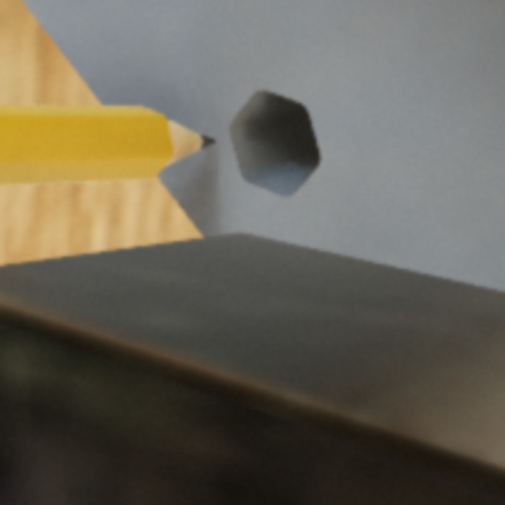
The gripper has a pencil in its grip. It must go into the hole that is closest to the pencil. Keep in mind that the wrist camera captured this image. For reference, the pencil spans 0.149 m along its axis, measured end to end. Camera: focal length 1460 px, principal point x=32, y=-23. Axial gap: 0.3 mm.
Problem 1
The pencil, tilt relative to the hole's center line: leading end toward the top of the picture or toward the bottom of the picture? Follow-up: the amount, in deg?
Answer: Down, 6°

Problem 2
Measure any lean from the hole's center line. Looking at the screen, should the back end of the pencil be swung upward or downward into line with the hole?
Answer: downward

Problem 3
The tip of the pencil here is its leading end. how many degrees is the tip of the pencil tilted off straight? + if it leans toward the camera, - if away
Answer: +2°

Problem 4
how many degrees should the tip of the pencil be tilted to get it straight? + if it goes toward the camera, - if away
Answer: -2°

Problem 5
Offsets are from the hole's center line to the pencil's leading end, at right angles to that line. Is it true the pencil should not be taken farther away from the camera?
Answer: Yes

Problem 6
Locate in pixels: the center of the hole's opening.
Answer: x=273, y=143

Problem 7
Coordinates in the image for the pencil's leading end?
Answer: x=213, y=141

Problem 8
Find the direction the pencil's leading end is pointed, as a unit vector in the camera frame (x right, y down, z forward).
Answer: [0.71, 0.07, 0.70]

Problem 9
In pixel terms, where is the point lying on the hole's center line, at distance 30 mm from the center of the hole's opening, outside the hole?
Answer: x=98, y=179

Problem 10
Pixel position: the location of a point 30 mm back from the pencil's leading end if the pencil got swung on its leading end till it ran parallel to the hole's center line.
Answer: x=35, y=175

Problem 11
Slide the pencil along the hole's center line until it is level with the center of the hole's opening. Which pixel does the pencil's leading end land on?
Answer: x=215, y=140

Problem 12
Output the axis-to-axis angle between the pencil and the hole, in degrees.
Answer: 6°
